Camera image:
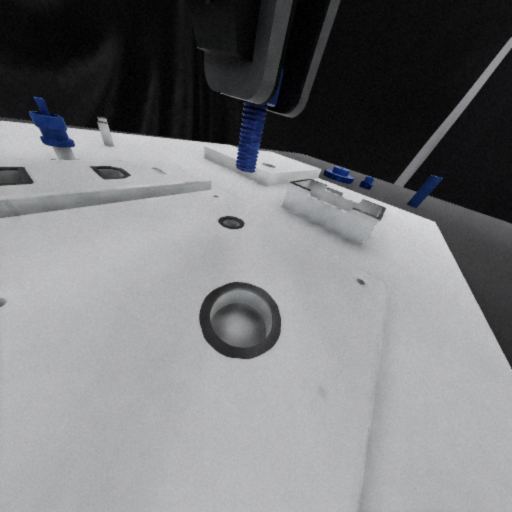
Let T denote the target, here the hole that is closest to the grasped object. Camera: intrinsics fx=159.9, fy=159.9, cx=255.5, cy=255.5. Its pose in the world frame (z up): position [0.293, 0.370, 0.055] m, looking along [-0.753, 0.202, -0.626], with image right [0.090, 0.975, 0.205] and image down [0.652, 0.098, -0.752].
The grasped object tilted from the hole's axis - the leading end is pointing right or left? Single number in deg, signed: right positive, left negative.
-1
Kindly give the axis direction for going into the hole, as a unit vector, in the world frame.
[0.00, 0.00, -1.00]
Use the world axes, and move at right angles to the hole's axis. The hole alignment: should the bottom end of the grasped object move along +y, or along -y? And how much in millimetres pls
2.7 mm -y
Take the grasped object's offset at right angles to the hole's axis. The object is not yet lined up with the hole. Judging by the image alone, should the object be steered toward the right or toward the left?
Toward the left
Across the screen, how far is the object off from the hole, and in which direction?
2.7 mm to the right
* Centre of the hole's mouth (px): [231, 222]
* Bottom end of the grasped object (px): [245, 169]
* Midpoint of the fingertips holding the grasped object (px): [262, 70]
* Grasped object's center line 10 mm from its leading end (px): [250, 139]
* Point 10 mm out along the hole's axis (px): [234, 203]
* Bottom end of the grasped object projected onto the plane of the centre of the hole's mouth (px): [237, 223]
